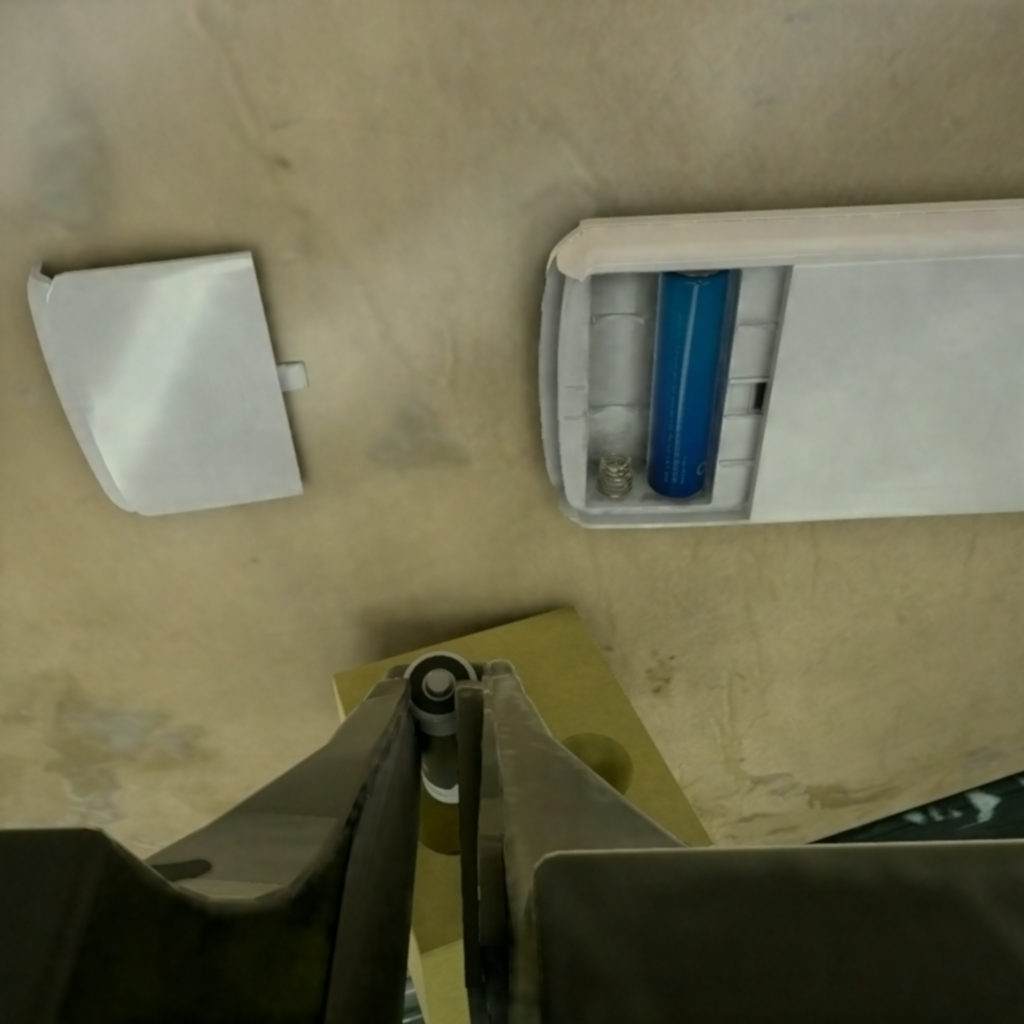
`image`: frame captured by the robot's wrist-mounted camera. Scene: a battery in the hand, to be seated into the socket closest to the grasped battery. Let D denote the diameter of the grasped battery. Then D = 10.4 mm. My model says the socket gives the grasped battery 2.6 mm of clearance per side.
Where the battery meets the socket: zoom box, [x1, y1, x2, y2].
[230, 560, 630, 960]
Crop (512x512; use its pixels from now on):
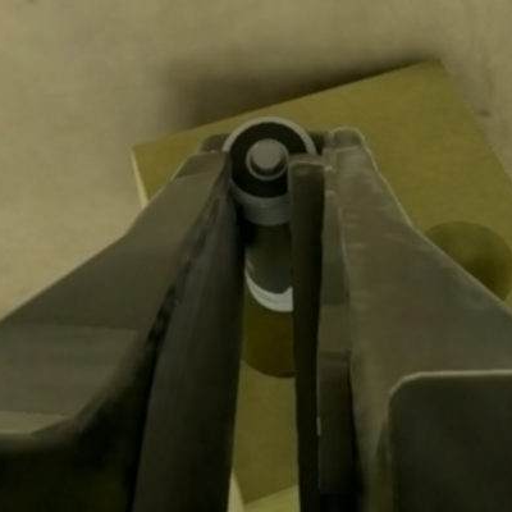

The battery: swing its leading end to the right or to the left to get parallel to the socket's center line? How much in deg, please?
1° left

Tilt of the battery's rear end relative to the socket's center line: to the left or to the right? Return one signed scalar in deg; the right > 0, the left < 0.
-1

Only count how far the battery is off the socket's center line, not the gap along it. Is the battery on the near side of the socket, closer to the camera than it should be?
No

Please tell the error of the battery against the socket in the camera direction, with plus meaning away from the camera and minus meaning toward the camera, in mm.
+4.6 mm

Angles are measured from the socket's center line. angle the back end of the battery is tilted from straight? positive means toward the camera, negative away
+17°

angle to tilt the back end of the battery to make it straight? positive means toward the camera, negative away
-17°

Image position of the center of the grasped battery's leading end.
[285, 273]

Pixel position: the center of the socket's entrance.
[288, 325]

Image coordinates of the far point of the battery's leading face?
[282, 236]

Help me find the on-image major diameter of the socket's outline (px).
115

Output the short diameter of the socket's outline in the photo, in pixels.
101

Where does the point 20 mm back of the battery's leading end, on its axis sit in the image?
[278, 226]

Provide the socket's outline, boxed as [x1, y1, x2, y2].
[230, 276, 344, 377]

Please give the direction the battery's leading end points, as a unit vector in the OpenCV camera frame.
[-0.01, 0.52, 0.85]

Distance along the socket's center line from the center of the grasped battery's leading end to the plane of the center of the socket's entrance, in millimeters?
5.2 mm

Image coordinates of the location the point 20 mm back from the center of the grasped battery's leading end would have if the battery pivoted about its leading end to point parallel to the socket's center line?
[279, 183]

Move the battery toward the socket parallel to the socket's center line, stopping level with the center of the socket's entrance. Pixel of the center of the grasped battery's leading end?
[287, 295]
